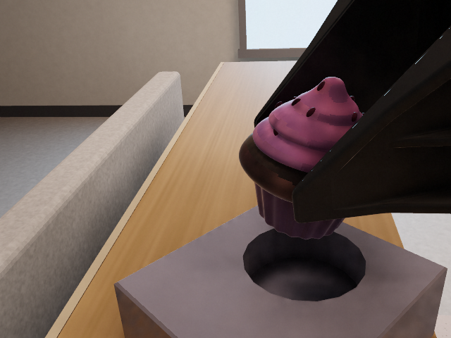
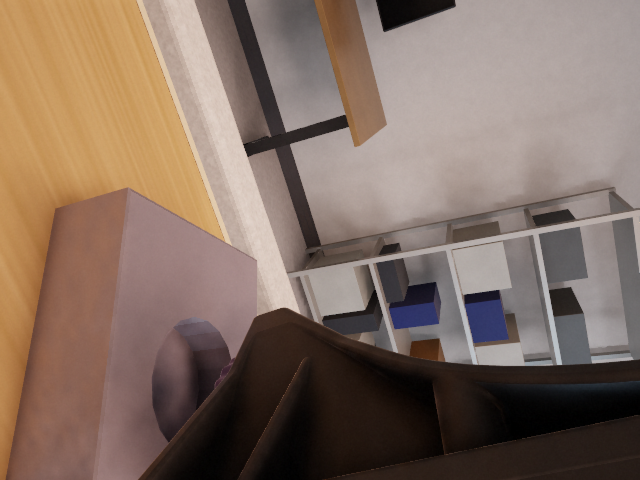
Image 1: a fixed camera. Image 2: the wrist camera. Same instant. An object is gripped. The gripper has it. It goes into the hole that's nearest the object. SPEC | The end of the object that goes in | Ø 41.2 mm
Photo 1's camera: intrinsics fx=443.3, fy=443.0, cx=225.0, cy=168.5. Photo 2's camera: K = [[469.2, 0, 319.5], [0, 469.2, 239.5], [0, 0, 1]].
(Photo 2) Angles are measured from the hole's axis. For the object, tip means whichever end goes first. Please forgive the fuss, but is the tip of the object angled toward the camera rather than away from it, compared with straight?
No
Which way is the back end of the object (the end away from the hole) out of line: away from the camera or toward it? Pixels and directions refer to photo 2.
Toward it
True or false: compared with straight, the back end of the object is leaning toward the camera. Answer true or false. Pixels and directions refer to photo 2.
true
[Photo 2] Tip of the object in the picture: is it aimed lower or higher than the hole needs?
higher
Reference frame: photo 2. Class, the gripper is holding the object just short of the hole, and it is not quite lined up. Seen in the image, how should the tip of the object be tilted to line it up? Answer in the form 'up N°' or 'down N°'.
down 4°
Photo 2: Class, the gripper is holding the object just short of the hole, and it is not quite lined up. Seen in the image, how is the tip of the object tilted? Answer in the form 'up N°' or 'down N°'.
up 4°
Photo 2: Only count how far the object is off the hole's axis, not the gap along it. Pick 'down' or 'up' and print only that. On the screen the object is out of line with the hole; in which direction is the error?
down
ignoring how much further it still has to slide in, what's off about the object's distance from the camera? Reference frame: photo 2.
it's too far
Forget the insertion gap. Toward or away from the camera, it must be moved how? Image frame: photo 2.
Toward the camera
